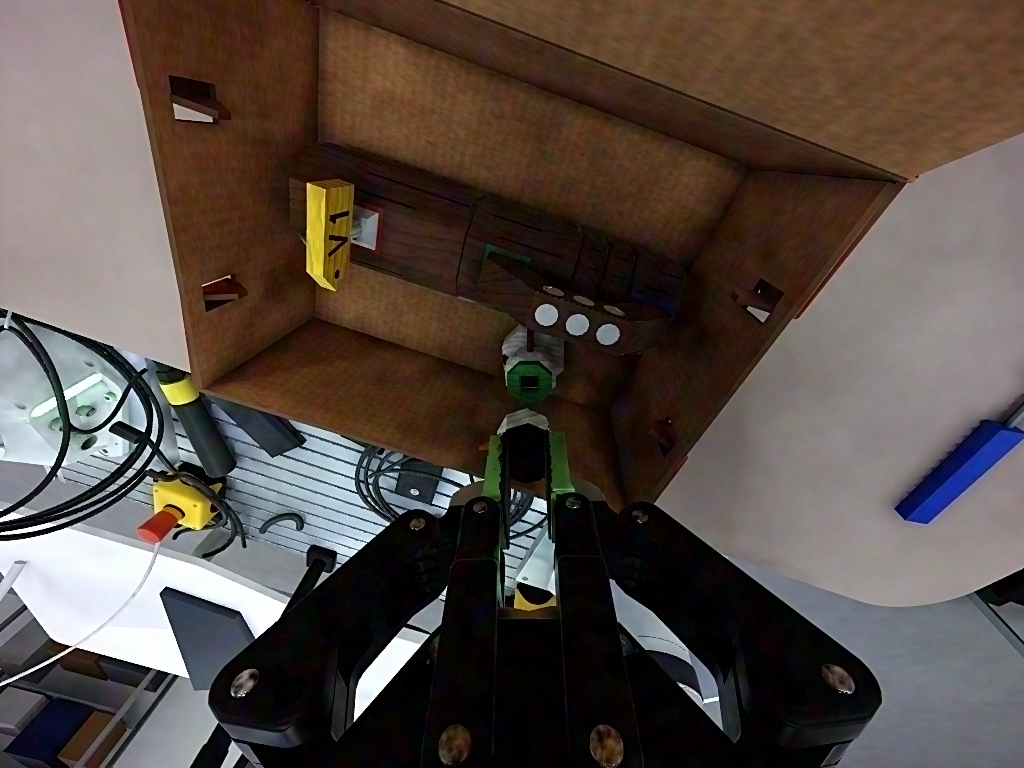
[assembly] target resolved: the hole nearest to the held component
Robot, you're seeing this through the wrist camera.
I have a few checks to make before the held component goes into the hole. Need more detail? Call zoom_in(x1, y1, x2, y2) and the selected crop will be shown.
zoom_in(490, 360, 610, 480)
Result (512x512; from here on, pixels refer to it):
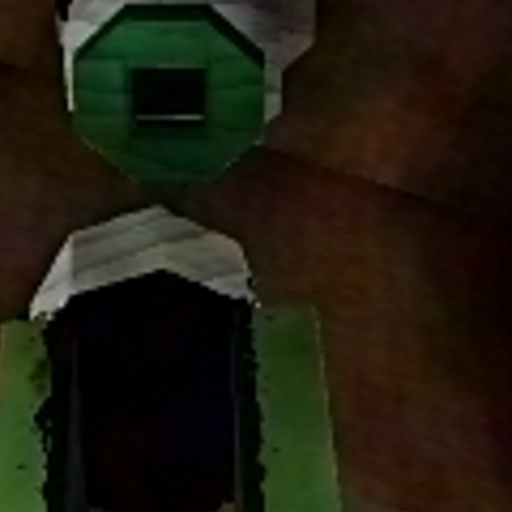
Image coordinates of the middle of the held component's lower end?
[142, 230]
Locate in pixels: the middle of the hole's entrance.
[167, 102]
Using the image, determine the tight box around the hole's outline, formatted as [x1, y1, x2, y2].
[126, 67, 207, 136]
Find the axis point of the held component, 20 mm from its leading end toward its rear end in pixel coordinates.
[149, 323]
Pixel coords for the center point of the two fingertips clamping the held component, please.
[154, 397]
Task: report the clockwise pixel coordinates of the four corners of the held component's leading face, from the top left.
[107, 215], [160, 199], [177, 244], [125, 260]
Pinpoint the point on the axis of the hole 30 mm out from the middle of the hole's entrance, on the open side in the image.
[147, 238]
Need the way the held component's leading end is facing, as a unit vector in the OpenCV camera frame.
[-0.01, -0.44, 0.90]
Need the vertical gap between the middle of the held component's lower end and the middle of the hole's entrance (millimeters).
21 mm
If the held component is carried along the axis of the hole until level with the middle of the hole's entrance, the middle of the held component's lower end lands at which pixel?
[157, 137]
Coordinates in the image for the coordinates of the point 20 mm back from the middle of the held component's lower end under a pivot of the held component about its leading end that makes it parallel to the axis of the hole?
[126, 336]
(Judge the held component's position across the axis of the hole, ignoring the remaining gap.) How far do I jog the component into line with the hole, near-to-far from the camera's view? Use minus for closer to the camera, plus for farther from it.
-6 mm
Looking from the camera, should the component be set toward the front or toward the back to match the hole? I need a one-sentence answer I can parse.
It should be set toward the front.
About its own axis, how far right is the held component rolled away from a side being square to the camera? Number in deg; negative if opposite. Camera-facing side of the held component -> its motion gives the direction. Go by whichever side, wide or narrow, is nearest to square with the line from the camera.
-15
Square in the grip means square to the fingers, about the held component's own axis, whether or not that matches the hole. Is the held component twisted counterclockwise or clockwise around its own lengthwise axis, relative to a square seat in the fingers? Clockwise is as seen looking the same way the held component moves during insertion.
Counterclockwise
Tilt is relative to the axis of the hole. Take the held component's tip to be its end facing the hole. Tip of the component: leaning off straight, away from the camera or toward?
Away
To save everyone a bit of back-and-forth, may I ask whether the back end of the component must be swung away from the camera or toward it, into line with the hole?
Away
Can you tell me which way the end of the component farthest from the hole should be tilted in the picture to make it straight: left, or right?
Left
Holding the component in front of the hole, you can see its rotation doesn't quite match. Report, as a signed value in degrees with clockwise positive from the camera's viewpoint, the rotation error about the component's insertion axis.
-16 degrees
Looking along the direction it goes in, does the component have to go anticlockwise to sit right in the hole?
No
